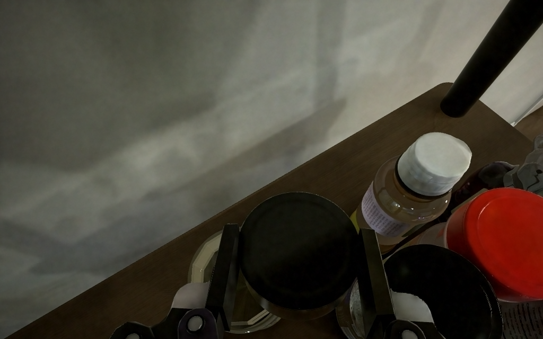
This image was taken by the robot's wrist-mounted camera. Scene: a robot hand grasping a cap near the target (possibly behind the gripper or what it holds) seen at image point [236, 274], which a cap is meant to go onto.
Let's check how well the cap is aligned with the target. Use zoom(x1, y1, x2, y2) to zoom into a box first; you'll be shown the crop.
zoom(160, 29, 470, 339)
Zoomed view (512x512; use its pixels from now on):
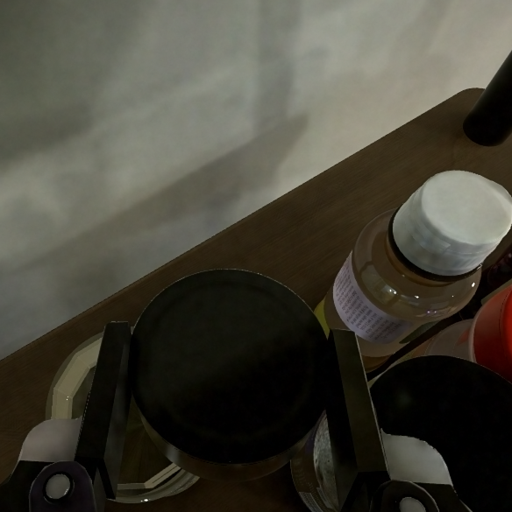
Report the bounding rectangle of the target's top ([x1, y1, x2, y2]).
[50, 330, 201, 491]
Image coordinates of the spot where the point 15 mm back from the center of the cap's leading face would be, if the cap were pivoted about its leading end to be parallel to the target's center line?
[227, 373]
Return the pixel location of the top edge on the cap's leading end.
[222, 303]
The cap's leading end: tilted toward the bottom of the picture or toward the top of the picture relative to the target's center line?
Down
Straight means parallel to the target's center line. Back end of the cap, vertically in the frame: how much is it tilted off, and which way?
10°, up
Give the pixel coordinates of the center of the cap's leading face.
[226, 383]
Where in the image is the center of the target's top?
[125, 405]
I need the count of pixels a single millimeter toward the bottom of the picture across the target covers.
3.4
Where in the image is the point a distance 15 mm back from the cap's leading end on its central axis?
[227, 363]
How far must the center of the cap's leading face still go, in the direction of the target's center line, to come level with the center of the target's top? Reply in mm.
Hard to tell from nearly end-on: probably 4 to 21 mm. A side view would help.
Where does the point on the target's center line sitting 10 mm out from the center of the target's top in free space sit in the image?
[120, 400]
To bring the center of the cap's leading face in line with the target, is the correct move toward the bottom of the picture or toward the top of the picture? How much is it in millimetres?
5.1 mm down
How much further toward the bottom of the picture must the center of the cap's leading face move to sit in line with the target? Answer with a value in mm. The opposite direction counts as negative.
5.1
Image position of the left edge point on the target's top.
[49, 405]
